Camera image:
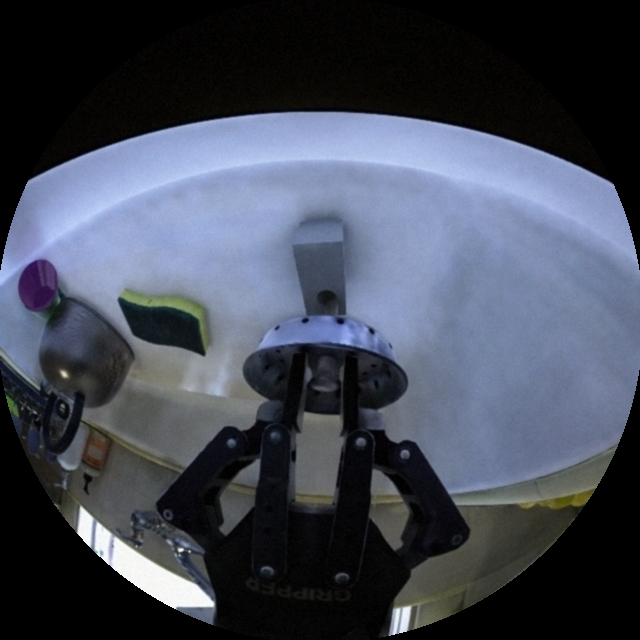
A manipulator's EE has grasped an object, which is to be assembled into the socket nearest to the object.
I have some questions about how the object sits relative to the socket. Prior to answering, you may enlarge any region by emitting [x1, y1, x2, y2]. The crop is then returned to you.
[290, 250, 390, 350]
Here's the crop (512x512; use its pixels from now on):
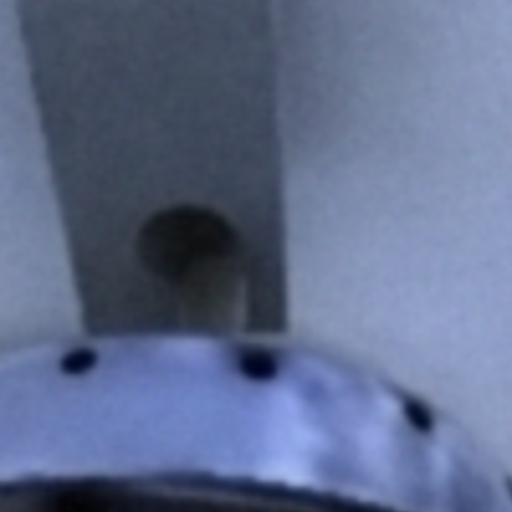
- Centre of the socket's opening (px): (188, 246)
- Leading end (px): (216, 272)
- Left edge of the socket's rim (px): (135, 244)
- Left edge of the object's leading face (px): (185, 269)
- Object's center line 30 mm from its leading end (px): (198, 459)
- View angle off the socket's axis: 42 deg
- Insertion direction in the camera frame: [0.07, -0.73, 0.68]
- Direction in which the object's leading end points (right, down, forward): [0.10, -0.75, 0.66]
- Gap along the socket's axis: 2.3 mm
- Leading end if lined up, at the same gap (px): (187, 258)
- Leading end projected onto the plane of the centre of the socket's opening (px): (216, 260)
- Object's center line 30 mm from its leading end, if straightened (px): (208, 456)
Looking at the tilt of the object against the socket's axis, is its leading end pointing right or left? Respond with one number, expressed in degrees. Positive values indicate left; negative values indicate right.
-2
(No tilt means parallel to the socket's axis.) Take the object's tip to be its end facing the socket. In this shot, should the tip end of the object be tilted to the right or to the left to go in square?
It should be tilted to the left.
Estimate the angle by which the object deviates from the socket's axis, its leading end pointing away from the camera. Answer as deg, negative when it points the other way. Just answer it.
-1
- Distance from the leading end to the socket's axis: 4.3 mm
